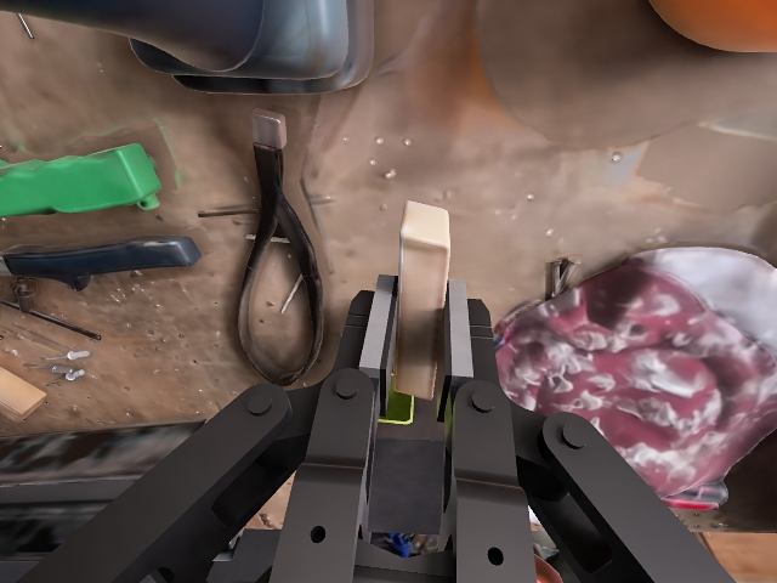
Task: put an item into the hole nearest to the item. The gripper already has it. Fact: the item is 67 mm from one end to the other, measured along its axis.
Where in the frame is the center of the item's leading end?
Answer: [414, 377]

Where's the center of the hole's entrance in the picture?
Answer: [387, 395]

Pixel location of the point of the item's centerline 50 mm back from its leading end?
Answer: [425, 270]

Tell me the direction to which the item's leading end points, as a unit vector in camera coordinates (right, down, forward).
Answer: [-0.02, 0.77, 0.64]

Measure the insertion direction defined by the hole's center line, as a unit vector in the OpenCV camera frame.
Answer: [0.12, 0.87, 0.48]

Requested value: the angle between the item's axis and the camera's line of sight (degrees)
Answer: 38°

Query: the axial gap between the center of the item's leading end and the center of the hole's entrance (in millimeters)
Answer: 11.2 mm

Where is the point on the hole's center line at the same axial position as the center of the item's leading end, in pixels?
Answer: [383, 374]

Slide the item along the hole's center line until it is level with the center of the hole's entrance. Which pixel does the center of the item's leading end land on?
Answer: [416, 400]

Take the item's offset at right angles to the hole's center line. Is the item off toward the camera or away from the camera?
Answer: toward the camera

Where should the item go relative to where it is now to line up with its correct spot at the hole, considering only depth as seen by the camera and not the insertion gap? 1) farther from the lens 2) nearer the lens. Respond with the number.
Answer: 1

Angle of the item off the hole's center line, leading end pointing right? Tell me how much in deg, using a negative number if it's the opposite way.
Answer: -7

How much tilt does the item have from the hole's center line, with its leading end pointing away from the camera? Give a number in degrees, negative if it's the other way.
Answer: 11

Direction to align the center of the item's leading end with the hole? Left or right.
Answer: Left
